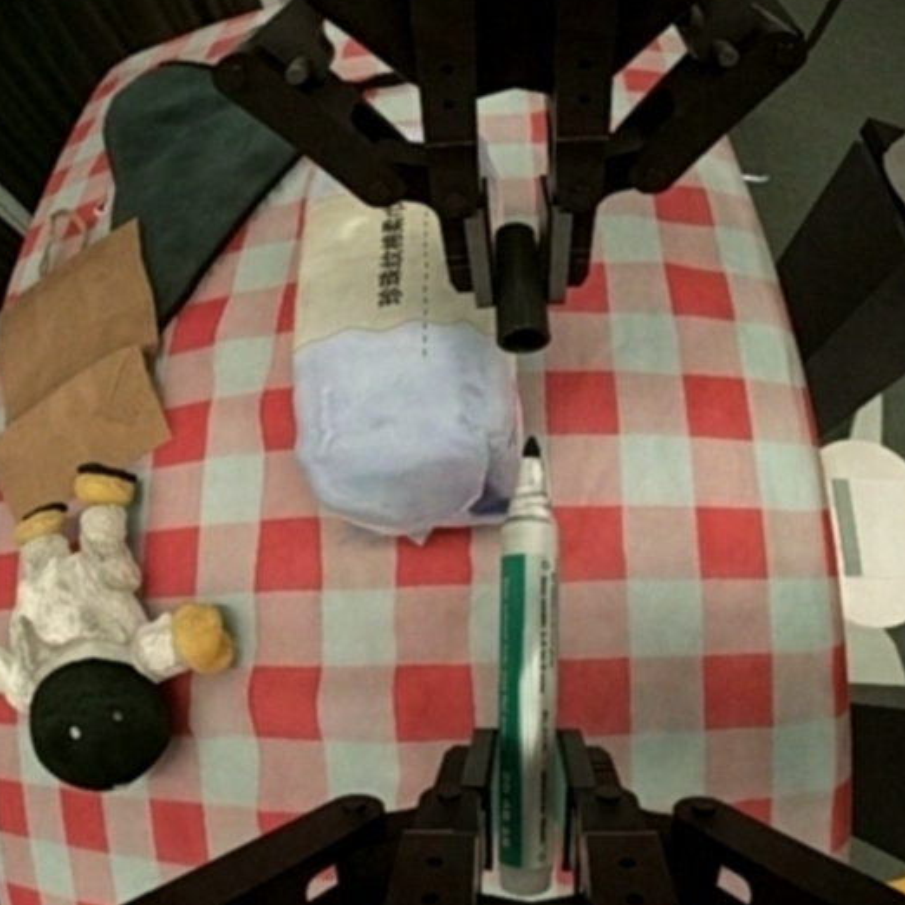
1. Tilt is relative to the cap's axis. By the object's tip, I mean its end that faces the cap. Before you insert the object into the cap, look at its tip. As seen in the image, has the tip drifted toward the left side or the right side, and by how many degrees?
The right side, 5 degrees
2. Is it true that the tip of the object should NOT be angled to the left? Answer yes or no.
no
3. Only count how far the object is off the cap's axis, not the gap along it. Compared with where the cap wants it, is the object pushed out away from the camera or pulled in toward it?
Pushed out
